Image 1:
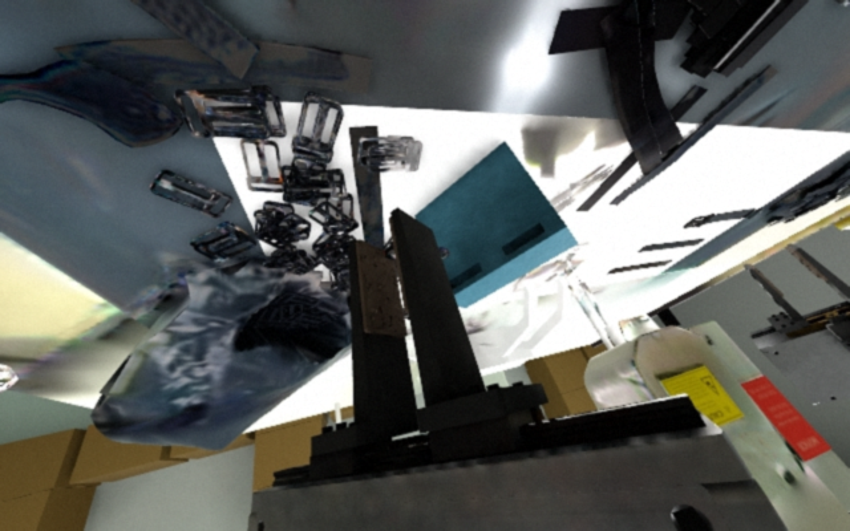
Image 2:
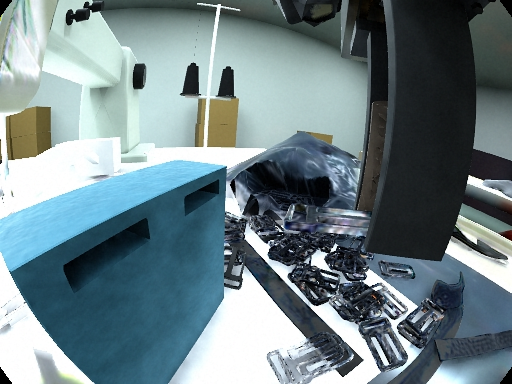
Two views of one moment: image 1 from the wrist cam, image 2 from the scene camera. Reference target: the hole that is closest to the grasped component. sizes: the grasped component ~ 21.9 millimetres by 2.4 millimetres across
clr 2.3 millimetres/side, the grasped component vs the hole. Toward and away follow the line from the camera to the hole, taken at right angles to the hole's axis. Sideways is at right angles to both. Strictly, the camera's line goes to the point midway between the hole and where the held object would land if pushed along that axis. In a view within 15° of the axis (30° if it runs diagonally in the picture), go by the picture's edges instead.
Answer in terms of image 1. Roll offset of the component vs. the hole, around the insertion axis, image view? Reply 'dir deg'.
cw 4
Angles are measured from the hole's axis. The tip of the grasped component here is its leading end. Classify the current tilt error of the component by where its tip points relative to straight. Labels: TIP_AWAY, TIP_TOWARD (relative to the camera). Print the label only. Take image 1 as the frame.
TIP_AWAY
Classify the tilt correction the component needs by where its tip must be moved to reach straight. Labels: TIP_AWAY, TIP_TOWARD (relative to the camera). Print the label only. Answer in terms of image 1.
TIP_TOWARD
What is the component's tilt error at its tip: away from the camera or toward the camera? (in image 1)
The tip is off by 2° away from the camera.
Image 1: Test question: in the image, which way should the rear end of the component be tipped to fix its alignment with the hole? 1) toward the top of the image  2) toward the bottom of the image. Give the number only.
1
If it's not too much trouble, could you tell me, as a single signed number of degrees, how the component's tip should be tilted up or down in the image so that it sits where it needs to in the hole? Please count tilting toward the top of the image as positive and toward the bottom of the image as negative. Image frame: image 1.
-3°
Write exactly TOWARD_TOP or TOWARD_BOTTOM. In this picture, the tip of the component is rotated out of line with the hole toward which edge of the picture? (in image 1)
TOWARD_TOP
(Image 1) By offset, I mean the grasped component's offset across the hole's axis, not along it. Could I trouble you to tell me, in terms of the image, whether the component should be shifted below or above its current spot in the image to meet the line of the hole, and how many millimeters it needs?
Below, 1.2 mm
